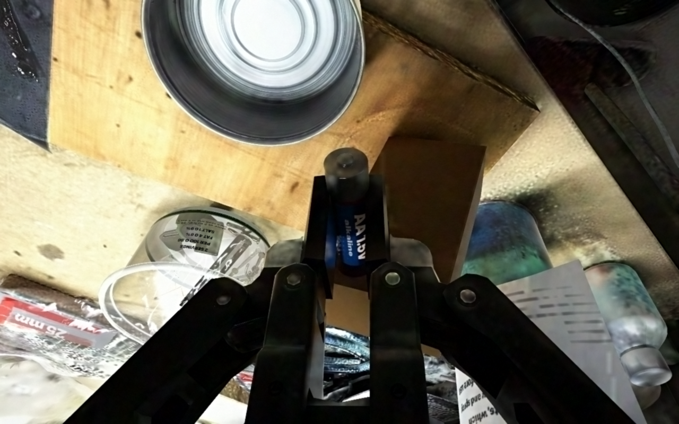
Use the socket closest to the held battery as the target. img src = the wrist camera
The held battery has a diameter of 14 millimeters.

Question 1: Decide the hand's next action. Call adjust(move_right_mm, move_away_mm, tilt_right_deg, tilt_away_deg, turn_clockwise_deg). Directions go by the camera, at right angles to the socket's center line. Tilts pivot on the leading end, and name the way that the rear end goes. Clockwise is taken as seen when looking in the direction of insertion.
adjust(-0.1, -1.8, -3, 6, 0)
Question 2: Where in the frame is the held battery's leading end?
(355, 251)
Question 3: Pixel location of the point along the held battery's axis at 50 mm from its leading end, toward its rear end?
(345, 159)
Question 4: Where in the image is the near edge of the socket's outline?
(359, 276)
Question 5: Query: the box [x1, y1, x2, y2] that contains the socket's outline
[336, 245, 376, 277]
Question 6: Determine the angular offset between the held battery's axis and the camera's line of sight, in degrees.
35 deg
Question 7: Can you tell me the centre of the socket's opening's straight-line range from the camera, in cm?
16.7 cm
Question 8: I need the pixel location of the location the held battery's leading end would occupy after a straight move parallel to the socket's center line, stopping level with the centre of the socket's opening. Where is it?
(356, 257)
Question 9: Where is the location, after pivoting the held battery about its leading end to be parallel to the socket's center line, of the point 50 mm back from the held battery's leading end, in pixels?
(335, 149)
